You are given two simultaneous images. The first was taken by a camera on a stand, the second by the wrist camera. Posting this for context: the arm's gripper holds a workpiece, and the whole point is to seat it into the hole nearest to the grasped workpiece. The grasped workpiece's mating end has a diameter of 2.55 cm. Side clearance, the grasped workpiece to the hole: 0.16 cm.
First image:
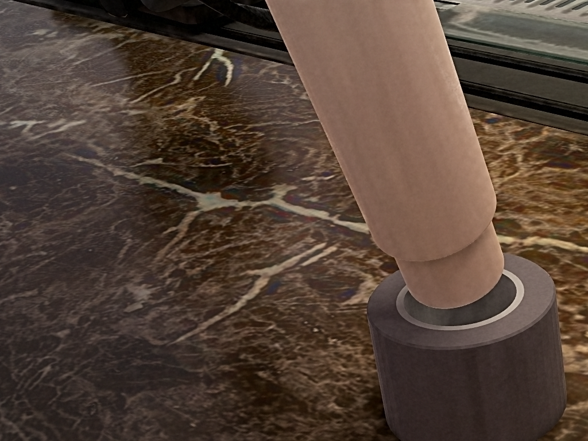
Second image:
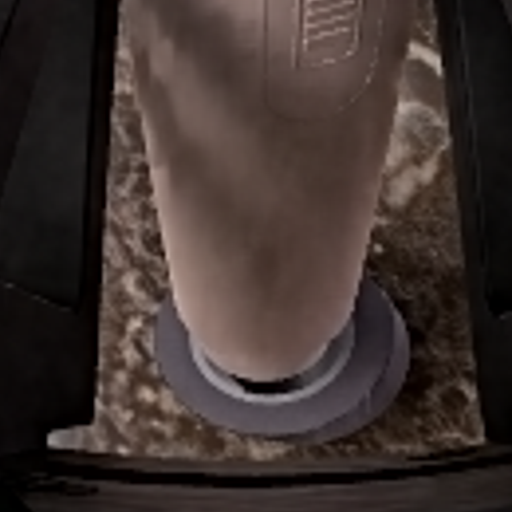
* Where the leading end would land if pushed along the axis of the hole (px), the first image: (459, 295)
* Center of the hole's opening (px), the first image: (459, 295)

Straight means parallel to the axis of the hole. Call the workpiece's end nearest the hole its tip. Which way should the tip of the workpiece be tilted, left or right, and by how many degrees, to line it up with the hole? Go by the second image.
Right, 12 degrees

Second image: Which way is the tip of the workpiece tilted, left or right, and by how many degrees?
Left, 12 degrees

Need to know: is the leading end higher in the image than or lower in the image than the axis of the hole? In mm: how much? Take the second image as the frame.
Lower, 0.2 mm
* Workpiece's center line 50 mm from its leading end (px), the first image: (398, 123)

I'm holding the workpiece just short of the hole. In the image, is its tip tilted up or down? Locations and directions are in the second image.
Down
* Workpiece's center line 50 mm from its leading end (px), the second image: (265, 221)

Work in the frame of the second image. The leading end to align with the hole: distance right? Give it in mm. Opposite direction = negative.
0.0
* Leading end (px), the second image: (263, 329)
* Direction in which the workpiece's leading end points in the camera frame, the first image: [0.34, 0.71, 0.61]
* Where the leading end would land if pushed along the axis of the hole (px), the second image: (270, 334)
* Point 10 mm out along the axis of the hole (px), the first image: (454, 261)
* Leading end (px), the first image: (456, 273)
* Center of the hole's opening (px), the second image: (270, 333)

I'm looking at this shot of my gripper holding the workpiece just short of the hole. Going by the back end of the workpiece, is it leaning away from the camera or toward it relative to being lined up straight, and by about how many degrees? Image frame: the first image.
Toward the camera, 15°

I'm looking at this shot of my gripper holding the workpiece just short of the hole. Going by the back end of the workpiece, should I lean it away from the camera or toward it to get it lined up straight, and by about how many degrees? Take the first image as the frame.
Away from the camera, 15°
